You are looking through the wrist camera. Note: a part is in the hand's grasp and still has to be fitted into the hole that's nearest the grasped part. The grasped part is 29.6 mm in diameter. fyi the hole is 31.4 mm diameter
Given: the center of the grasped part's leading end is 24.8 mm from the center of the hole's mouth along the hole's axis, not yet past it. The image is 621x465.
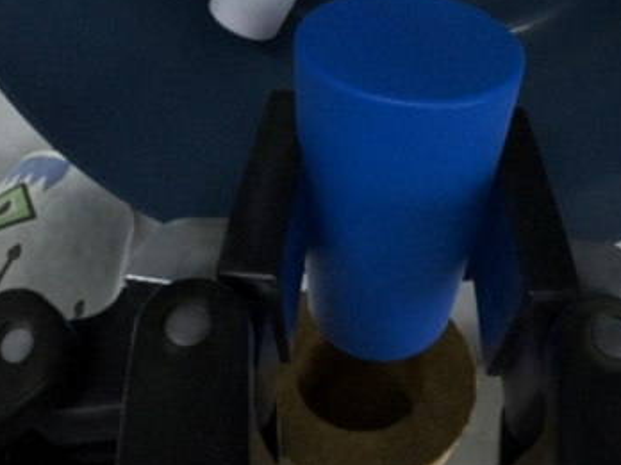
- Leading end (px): [380, 298]
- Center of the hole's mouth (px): [360, 371]
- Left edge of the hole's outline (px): [295, 363]
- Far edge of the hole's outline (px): [366, 317]
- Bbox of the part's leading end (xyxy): [308, 243, 450, 362]
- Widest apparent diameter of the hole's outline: 131 px
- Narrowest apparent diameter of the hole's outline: 113 px
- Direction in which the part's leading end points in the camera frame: [-0.08, 0.76, 0.65]
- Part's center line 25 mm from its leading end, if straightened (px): [389, 217]
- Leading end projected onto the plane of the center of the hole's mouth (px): [373, 353]
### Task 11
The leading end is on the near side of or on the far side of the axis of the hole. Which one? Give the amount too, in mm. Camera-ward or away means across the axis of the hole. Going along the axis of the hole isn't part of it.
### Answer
5.3 mm to the far side
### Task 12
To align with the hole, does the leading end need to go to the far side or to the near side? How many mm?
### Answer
5.3 mm to the near side
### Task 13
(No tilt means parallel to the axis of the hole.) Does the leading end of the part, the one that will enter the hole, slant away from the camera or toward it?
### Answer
away
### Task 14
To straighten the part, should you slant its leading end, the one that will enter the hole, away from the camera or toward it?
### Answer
toward
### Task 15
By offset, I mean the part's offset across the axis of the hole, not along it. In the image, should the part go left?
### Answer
Yes
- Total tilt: 1.7°
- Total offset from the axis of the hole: 5.9 mm
